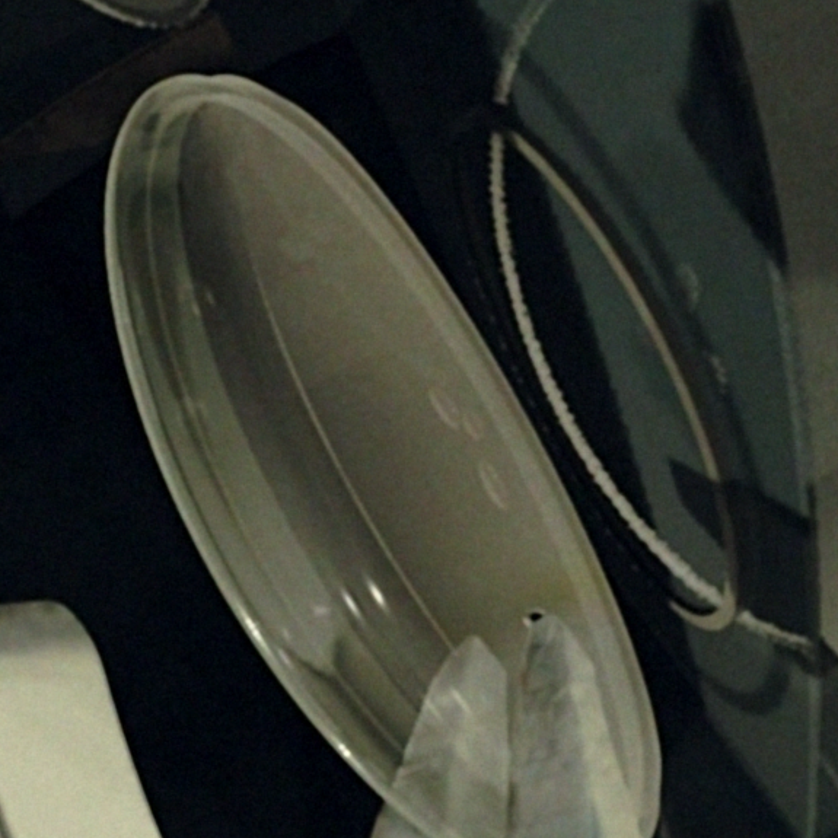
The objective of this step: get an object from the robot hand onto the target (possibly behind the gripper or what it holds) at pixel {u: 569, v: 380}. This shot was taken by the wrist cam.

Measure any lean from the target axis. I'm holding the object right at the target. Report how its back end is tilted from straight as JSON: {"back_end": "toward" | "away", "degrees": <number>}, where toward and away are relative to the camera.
{"back_end": "away", "degrees": 14}

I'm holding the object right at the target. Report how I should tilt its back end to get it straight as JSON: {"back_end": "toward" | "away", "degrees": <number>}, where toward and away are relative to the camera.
{"back_end": "toward", "degrees": 14}

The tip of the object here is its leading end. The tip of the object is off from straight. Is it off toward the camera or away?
toward

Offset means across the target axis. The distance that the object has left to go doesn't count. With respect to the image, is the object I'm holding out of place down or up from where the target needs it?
down

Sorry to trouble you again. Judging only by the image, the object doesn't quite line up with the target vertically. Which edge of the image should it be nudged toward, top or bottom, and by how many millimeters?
Top, 2 mm

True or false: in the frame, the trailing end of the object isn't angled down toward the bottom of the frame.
False

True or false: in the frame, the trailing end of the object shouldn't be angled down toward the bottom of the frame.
True

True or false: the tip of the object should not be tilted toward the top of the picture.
True
